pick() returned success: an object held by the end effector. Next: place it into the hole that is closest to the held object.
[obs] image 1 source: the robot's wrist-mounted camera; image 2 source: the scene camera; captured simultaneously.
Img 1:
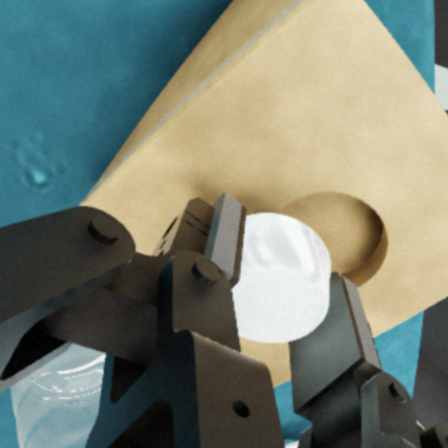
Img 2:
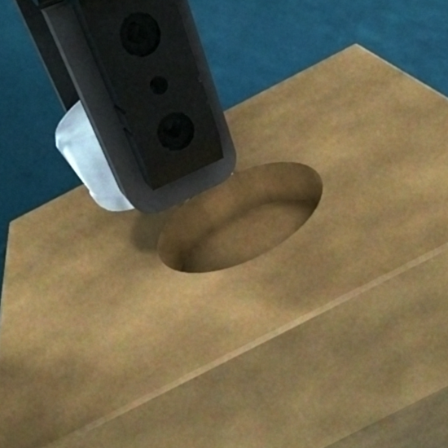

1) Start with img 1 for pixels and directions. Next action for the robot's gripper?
Swing the object's tail end 4 degrees to the right and 3 degrees toward the viewer, pivoting on its leading end. Move the object 15.4 mm to the right and 3.8 mm away from the viewer. Then push it straight in.
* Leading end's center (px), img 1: [271, 261]
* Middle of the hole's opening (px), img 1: [326, 247]
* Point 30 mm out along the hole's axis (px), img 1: [329, 316]
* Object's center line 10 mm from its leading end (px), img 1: [266, 285]
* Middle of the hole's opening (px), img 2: [237, 213]
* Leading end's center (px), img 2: [161, 162]
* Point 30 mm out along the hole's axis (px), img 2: [172, 81]
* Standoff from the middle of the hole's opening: 12.5 mm
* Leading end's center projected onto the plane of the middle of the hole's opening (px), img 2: [187, 209]
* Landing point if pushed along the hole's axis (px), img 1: [274, 236]

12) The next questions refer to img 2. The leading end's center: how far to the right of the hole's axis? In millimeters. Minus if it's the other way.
-9.2

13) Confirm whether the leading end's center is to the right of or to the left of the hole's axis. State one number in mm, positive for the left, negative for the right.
+9.2
